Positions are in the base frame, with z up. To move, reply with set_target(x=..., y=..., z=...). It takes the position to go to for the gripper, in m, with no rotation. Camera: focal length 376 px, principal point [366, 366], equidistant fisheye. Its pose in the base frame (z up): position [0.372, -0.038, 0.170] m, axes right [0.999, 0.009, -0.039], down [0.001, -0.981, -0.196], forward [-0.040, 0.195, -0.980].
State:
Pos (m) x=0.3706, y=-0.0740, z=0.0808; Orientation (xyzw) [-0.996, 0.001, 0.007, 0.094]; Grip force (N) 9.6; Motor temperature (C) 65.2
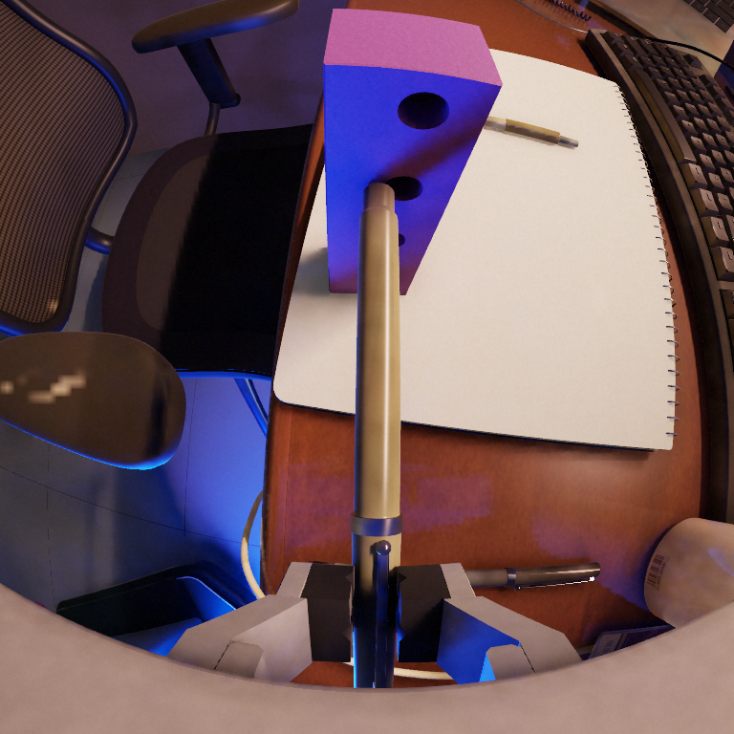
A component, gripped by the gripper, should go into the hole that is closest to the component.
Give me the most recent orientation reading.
[-0.996, 0.001, 0.007, 0.094]
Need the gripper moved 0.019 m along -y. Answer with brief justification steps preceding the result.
Now at x=0.3706, y=-0.0740, z=0.0808
Move by x=0.0000, y=-0.0190, z=0.0000
x: 0.3706 + 0.0000 = 0.3706
y: -0.0740 - 0.0190 = -0.0930
z: 0.0808 + 0.0000 = 0.0808
So: set_target(x=0.3706, y=-0.0930, z=0.0808)
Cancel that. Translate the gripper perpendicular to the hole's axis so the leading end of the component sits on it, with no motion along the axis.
set_target(x=0.3776, y=-0.0740, z=0.0810)
